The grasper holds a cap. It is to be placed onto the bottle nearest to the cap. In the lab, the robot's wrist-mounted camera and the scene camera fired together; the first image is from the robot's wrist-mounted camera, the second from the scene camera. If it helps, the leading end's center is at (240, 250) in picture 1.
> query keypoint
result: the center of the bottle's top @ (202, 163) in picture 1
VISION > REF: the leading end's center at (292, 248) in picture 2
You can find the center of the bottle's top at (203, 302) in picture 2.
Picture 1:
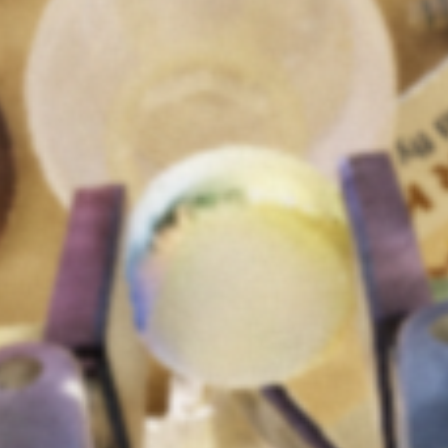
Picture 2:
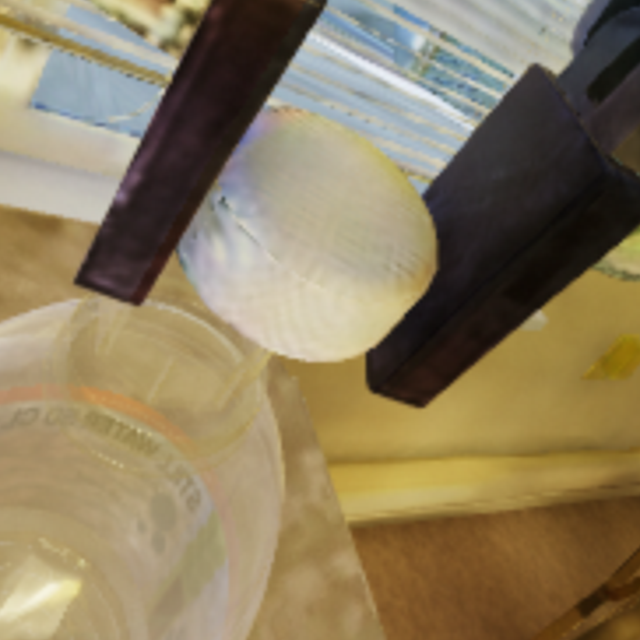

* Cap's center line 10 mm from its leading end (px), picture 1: (242, 294)
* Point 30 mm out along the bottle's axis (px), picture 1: (193, 232)
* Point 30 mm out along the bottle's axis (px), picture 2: (311, 120)
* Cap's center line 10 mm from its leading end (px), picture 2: (335, 192)
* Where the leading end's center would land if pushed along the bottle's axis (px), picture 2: (228, 351)
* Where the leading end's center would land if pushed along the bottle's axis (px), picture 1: (241, 209)
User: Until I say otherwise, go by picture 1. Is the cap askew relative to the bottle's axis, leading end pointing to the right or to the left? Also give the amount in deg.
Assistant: 2 degrees left
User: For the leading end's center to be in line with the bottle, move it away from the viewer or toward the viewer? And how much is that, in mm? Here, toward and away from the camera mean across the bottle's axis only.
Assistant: 6.2 mm toward
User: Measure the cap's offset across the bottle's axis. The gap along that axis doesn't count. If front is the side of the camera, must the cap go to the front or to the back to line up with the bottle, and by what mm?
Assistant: To the front, 6.2 mm.
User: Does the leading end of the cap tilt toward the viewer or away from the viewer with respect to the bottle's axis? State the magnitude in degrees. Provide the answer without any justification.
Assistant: 12 degrees toward
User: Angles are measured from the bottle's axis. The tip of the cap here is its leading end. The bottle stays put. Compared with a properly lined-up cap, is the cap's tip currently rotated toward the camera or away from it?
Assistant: The tip is rotated 12° toward the camera.
